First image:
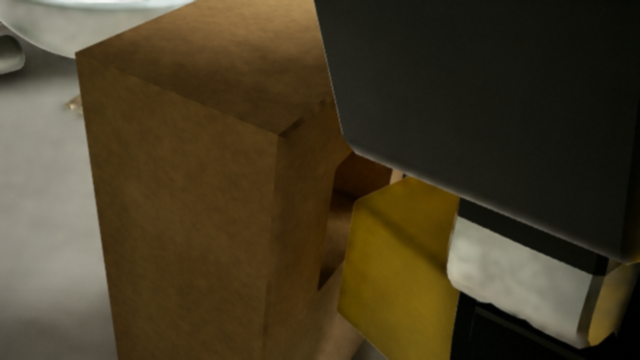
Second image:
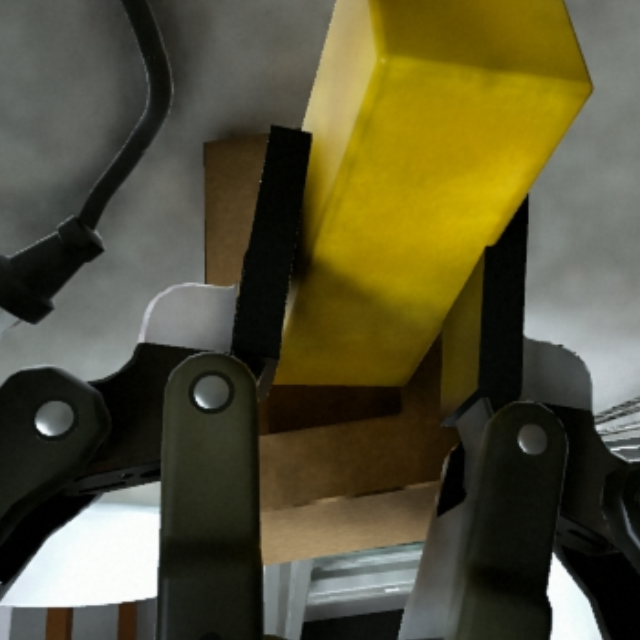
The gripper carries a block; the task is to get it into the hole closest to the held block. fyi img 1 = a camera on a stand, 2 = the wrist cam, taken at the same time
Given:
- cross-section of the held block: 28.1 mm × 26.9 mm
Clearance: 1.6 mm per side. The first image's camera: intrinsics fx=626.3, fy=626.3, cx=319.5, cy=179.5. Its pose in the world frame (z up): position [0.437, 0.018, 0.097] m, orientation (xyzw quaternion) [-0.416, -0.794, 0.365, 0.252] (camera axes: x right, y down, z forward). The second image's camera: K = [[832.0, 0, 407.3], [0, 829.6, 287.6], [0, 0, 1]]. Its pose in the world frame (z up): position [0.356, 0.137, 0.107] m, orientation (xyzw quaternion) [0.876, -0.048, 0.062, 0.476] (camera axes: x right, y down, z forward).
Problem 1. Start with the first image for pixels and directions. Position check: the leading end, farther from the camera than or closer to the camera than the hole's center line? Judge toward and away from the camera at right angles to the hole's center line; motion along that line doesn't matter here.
Closer
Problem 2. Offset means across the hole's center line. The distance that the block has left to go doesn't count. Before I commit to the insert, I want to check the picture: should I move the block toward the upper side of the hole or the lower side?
Move it toward the upper side in the picture.
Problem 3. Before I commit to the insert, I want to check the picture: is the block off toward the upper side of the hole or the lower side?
It's off toward the lower side in the picture.
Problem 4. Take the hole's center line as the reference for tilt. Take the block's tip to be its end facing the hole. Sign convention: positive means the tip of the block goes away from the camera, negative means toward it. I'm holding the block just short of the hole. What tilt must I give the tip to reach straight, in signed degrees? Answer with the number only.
-17
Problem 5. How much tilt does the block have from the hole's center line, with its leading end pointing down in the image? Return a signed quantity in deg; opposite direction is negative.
-12
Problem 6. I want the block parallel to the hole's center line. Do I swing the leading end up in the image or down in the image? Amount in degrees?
12 degrees down
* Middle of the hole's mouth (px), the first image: (363, 192)
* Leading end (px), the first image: (396, 230)
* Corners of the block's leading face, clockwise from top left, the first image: (351, 199), (460, 149), (431, 254), (333, 311)
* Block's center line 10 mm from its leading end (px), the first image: (436, 260)
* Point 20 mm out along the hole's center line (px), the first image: (459, 233)
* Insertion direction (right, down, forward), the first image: [-0.87, -0.37, 0.34]
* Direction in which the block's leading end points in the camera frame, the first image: [-0.64, -0.50, 0.58]
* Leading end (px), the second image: (333, 328)
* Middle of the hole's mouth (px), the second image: (321, 360)
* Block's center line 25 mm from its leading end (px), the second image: (363, 258)
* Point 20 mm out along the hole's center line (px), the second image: (304, 312)
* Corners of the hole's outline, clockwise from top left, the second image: (245, 312), (385, 290), (403, 413), (250, 437)
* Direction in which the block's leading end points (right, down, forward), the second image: [-0.29, 0.54, 0.79]
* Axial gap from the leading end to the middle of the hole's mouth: 9.4 mm
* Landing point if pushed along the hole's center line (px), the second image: (339, 349)
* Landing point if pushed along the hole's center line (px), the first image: (352, 211)
